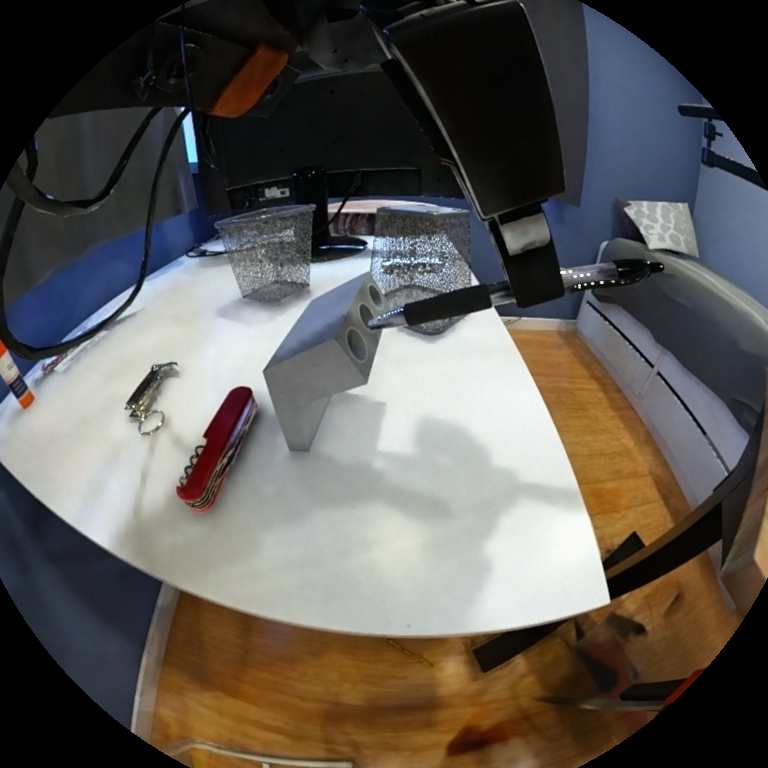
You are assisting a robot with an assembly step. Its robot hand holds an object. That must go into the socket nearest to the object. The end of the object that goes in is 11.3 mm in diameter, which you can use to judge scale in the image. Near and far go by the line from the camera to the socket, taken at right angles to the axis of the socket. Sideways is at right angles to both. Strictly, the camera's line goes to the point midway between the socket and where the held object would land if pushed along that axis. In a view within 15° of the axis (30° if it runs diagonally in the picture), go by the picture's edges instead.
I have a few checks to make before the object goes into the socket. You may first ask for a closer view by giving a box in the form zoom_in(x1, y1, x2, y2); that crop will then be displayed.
zoom_in(320, 270, 440, 390)
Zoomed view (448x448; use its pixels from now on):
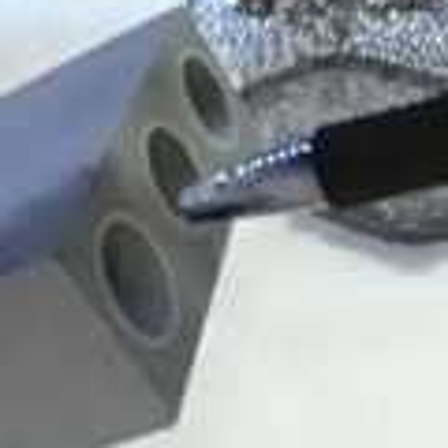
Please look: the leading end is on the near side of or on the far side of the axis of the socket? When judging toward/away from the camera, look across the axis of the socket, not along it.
near side
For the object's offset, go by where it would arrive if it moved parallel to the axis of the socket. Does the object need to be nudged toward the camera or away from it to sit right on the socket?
Away from it
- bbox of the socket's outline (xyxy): [146, 126, 206, 228]
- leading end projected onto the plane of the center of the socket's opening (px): x=181, y=209
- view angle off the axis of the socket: 66°
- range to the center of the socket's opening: 14.6 cm
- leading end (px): x=187, y=207
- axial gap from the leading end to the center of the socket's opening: 0.8 mm
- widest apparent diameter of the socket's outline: 109 px
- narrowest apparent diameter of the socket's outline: 45 px
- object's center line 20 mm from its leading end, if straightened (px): x=325, y=151
